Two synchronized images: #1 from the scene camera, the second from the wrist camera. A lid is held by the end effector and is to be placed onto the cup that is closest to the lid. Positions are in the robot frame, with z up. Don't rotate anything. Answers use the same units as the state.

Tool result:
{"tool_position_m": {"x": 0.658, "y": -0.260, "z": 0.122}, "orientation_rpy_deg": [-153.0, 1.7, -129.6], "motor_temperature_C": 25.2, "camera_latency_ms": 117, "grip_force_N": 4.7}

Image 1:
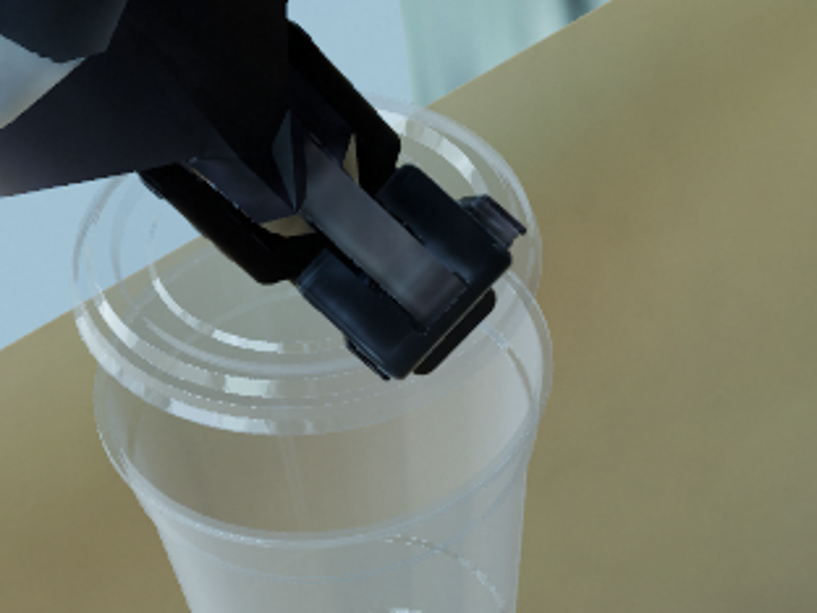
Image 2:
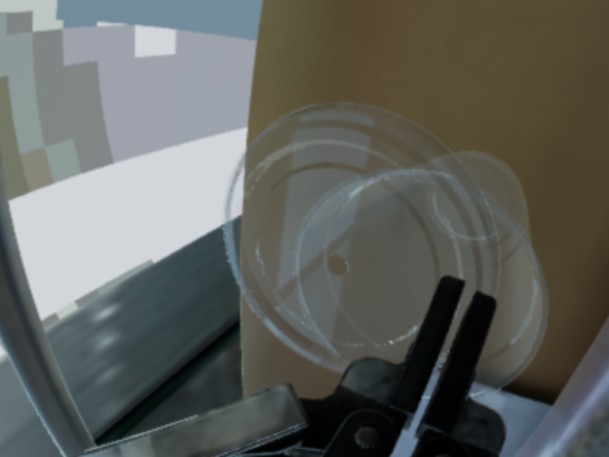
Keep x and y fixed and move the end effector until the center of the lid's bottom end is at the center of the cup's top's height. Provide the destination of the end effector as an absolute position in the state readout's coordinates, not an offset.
{"x": 0.658, "y": -0.260, "z": 0.117}
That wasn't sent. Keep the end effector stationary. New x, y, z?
{"x": 0.658, "y": -0.260, "z": 0.122}
